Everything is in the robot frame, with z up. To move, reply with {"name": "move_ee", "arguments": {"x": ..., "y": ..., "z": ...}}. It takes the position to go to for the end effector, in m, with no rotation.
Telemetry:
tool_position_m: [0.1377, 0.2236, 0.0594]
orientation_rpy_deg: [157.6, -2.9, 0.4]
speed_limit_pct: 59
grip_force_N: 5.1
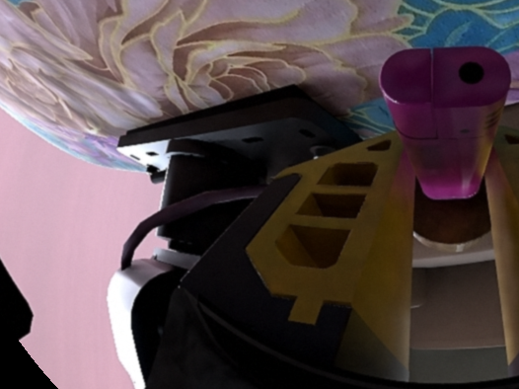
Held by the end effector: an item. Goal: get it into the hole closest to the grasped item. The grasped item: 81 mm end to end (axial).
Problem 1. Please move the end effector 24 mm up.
{"name": "move_ee", "arguments": {"x": 0.1377, "y": 0.2236, "z": 0.0834}}
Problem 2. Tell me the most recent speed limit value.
59%
